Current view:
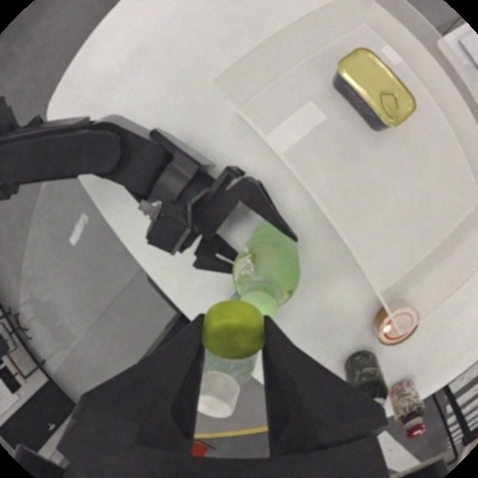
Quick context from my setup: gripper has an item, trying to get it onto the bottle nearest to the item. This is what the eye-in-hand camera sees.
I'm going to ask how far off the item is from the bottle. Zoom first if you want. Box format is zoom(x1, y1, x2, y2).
zoom(170, 240, 320, 390)
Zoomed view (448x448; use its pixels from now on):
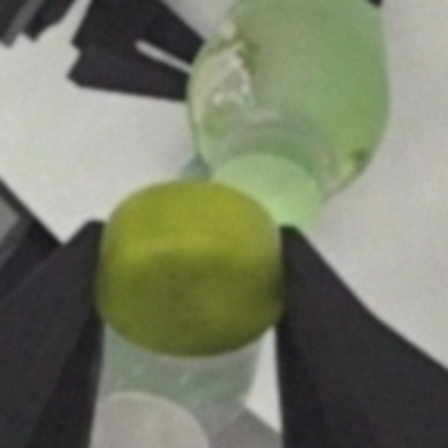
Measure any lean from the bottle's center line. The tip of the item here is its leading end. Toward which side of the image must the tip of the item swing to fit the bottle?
Right
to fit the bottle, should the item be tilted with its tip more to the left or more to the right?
right
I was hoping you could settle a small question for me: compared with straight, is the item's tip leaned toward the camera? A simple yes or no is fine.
Yes
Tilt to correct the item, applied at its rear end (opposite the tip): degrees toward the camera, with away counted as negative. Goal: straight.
4°
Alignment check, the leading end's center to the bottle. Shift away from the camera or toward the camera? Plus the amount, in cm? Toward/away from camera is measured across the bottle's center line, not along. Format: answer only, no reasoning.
away, 1.1 cm
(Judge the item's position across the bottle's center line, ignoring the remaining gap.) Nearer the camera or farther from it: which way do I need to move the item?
Farther from it.
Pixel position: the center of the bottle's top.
(263, 202)
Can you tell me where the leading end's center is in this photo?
(191, 247)
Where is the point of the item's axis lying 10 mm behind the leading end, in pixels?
(189, 290)
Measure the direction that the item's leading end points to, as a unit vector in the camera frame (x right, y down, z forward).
[0.02, -0.38, 0.92]
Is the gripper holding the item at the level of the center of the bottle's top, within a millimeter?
no
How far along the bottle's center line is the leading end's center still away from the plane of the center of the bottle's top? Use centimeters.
3.6 cm
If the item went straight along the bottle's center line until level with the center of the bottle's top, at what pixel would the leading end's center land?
(229, 148)
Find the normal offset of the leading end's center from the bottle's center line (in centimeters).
1.6 cm
